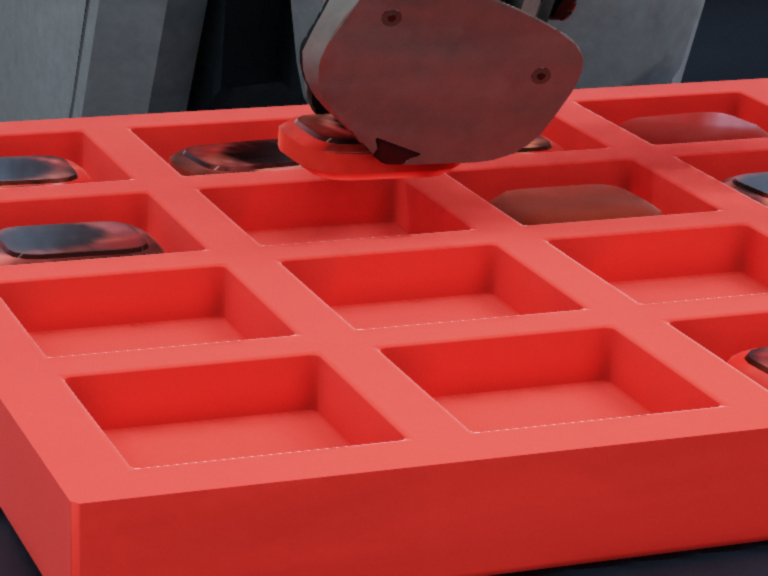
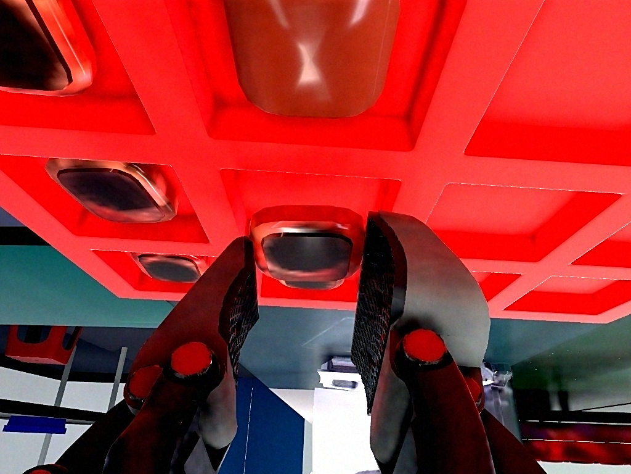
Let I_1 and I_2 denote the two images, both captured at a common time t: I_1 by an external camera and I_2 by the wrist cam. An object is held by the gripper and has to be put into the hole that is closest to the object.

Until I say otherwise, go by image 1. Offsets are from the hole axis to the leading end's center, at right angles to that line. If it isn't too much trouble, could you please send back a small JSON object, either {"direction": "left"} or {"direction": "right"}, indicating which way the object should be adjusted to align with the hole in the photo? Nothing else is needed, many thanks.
{"direction": "left"}

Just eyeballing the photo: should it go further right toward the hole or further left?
It should go further left.

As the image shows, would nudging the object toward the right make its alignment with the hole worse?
Yes

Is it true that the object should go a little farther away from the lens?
No

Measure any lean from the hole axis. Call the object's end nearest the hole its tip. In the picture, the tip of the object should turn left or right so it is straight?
right
